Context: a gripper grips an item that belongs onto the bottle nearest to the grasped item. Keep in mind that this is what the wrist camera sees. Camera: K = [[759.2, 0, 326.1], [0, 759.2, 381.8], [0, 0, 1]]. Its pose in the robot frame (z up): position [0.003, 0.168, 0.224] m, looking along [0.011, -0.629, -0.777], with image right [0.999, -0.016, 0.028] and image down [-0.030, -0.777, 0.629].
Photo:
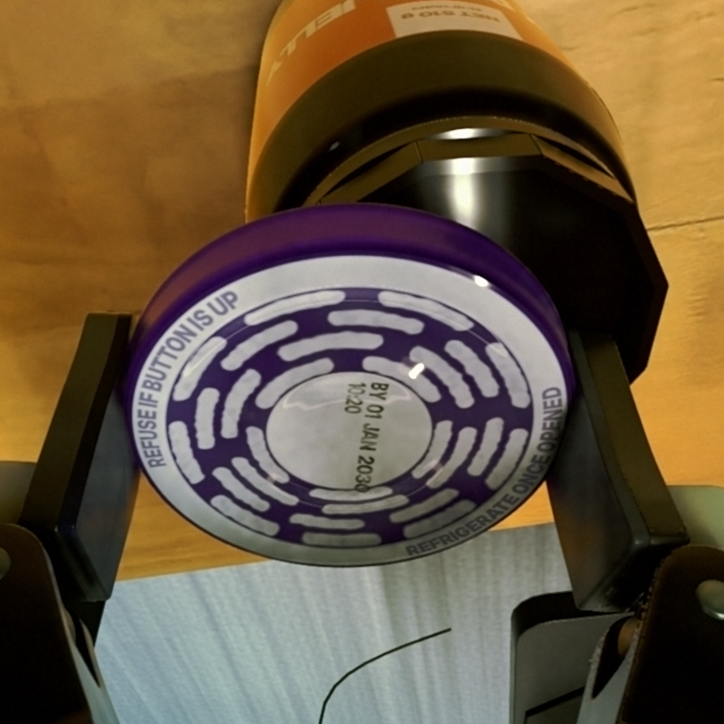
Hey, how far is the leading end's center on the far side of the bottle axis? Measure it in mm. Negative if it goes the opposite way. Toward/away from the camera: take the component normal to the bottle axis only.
3.6
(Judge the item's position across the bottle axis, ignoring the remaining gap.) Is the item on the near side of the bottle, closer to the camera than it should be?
No
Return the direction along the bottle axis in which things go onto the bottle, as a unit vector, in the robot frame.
[0.00, 0.00, -1.00]
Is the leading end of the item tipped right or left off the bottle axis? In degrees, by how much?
Right, 1 deg
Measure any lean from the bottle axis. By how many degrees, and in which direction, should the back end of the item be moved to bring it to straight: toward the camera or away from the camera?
2°, toward the camera
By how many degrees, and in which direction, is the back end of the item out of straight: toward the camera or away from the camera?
2°, away from the camera
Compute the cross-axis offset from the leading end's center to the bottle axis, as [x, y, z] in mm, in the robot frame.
[18.5, 7.2, 0.0]
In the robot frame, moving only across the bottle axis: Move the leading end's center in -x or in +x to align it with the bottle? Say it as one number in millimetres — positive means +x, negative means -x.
18.5
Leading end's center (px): [347, 395]
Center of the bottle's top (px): [467, 340]
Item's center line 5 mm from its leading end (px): [348, 418]
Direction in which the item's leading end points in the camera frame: [-0.01, -0.66, 0.75]
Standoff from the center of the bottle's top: 3.6 mm
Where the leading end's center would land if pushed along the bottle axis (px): [346, 381]
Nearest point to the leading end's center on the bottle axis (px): [471, 355]
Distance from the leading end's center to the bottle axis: 19.9 mm
